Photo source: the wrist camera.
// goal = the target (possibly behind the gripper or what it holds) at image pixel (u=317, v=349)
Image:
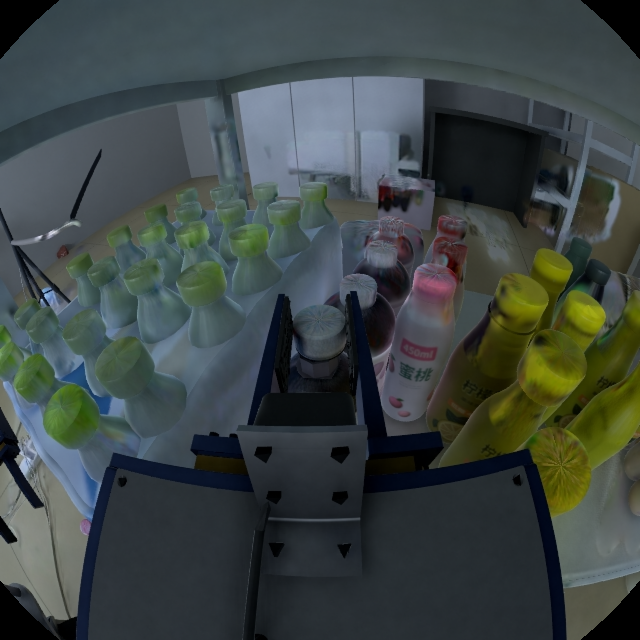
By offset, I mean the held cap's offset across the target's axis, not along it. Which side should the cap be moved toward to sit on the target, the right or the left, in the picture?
left
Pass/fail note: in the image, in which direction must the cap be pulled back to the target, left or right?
Left
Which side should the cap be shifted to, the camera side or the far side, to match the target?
The far side, 4.9 mm.
